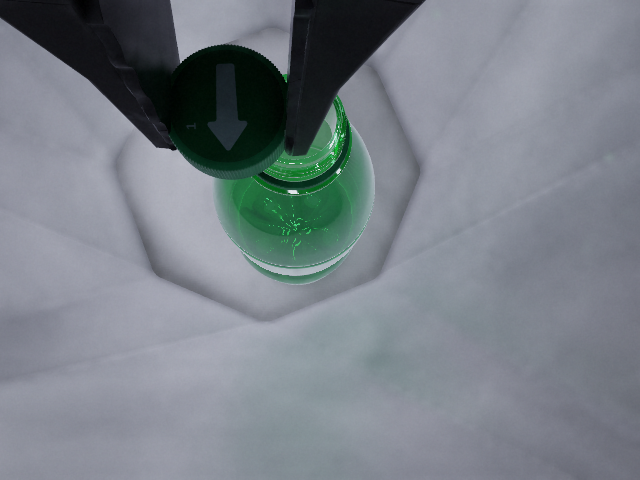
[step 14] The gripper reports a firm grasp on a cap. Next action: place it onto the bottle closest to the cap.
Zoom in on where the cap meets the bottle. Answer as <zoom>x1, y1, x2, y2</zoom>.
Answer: <zoom>50, 0, 400, 350</zoom>
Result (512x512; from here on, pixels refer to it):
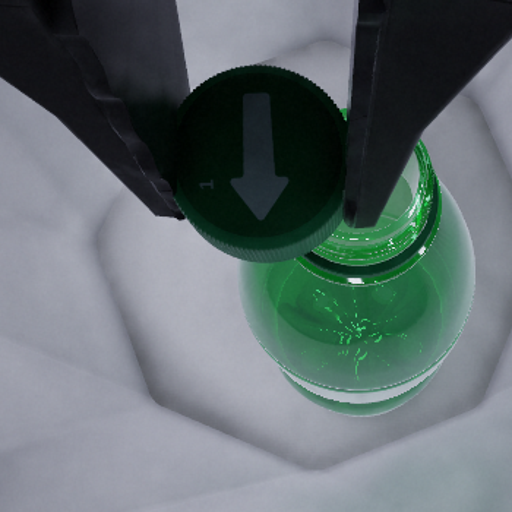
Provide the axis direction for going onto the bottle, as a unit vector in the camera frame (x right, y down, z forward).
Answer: [-0.04, 0.17, 0.99]
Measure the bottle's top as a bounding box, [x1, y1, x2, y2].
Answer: [286, 106, 427, 240]
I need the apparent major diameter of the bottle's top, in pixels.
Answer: 142 px
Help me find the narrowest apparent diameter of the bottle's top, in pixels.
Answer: 134 px
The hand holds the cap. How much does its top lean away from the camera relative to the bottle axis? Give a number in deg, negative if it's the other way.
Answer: -6.4
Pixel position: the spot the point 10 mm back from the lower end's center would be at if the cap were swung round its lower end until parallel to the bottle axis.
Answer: [259, 152]
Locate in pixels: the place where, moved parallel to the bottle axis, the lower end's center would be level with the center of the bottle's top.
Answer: [268, 183]
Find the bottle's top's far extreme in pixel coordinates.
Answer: [346, 106]
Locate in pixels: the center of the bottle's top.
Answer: [357, 172]
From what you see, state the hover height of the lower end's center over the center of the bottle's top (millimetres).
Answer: 4 mm
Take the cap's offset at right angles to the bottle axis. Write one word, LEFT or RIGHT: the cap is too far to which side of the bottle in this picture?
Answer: LEFT
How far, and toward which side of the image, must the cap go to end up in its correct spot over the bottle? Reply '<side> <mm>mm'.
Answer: right 16mm
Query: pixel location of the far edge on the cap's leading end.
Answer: [253, 89]
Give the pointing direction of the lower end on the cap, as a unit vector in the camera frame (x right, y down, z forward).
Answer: [-0.06, 0.06, 1.00]
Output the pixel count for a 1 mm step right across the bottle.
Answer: 5.7
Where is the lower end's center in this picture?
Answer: [266, 175]
